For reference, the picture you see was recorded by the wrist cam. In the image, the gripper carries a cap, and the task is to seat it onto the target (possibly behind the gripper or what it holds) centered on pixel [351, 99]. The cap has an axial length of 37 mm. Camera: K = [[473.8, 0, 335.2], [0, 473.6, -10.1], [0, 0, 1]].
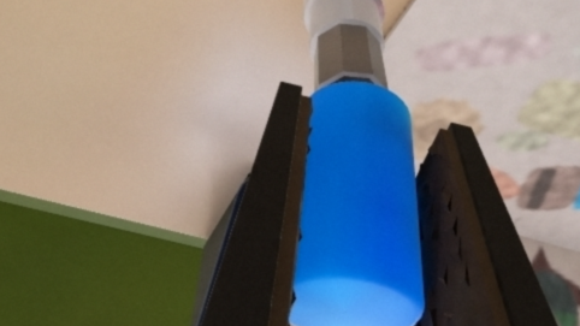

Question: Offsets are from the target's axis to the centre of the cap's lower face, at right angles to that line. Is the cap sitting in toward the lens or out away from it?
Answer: in
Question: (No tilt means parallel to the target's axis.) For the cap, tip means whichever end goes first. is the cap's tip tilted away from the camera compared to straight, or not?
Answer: no
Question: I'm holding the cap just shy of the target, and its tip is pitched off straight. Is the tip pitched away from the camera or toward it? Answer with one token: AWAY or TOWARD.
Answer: TOWARD
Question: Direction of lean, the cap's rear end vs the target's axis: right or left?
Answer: Left
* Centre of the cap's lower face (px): (355, 119)
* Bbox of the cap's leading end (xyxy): [300, 80, 410, 153]
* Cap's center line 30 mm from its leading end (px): (348, 263)
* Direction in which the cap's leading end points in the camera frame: [0.07, -0.57, 0.82]
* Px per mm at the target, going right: 4.0
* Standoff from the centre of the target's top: 13.3 mm
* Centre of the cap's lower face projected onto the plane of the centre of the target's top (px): (351, 77)
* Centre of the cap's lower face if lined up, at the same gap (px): (355, 142)
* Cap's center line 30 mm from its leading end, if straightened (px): (368, 259)
